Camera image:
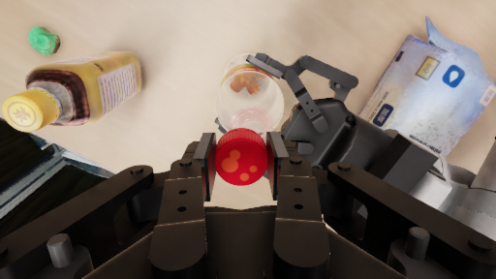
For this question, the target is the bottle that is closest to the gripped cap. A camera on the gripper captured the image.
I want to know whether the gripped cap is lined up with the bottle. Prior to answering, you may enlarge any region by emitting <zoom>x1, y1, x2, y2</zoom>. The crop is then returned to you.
<zoom>170, 80, 270, 180</zoom>
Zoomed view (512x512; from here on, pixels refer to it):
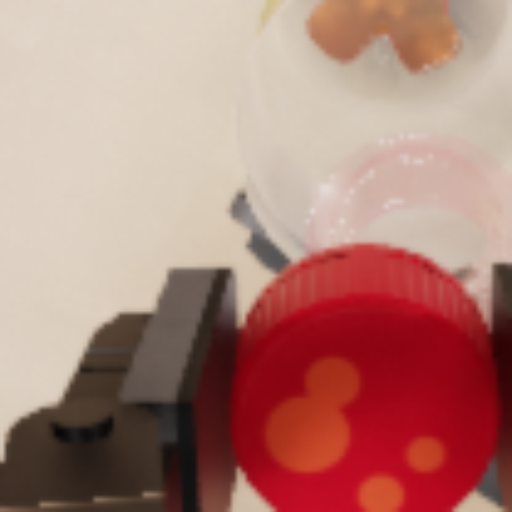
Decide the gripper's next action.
Move the gripped cap 8 mm right and 4 mm to the far side. Then guide it straight on.
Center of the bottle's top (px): [421, 282]
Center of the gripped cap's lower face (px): [364, 364]
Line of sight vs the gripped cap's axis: 24 degrees
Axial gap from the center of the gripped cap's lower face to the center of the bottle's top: 33 mm
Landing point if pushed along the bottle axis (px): [360, 261]
